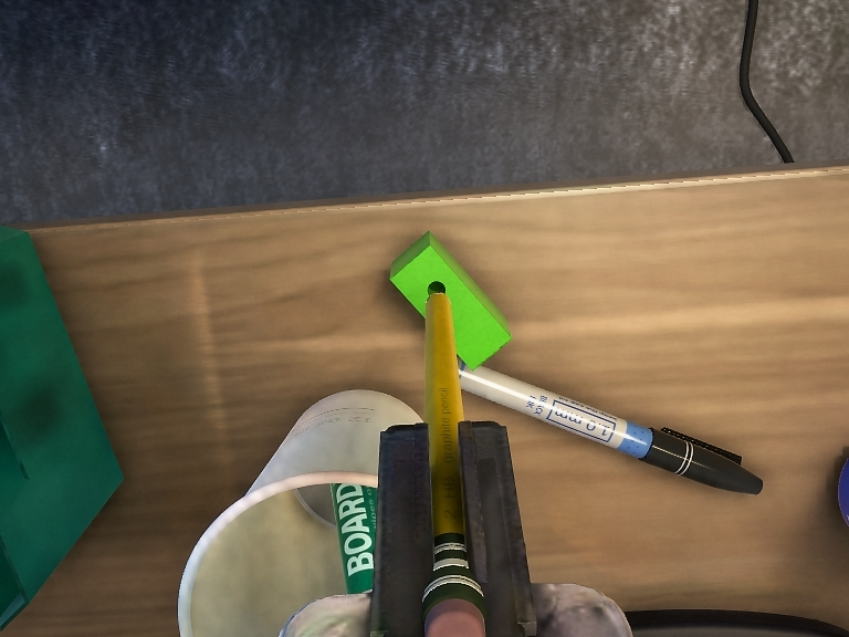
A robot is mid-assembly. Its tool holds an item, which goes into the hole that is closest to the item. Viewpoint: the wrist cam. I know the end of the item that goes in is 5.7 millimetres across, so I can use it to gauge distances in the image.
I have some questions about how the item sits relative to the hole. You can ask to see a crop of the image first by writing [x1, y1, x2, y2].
[400, 210, 520, 330]
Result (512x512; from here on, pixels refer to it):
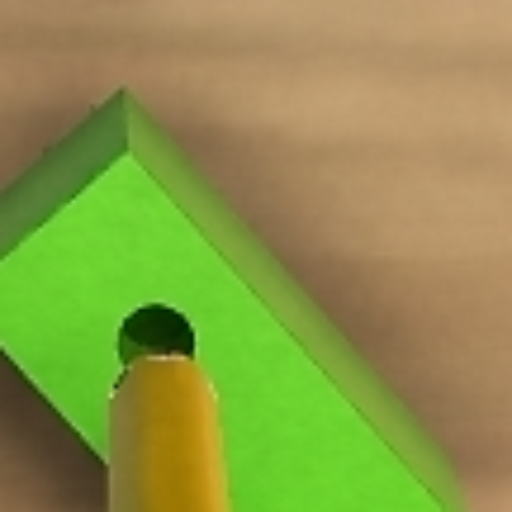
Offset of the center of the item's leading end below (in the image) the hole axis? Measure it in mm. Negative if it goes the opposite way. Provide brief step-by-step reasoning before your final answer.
Leading end at (160, 353), hole at (155, 343)
Gap along the axis ≈ 26.3 mm
Pushed straight in, it lands at (153, 277)
Its miss has a component of 65.8 px up in the image
Scale that way ≈ 12.22 px/mm
Offset = 65.8 / 12.22 = 5.4 mm
=> -5.4
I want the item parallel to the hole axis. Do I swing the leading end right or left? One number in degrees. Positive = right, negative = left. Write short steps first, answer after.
Leading end at (160, 353)
30 mm back along its center line: (165, 453)
If it were straight, that would be at (169, 460)
The difference has a component of 3.9 px left
At about 15.41 px/mm, that's 3.9 / 15.41 = 0.3 mm
Its rear end leans asin(0.3 / 30) = 1° that way, so its leading end points right
=> -1
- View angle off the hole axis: 13°
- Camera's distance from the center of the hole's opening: 29.5 cm
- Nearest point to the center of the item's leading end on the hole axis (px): (162, 425)
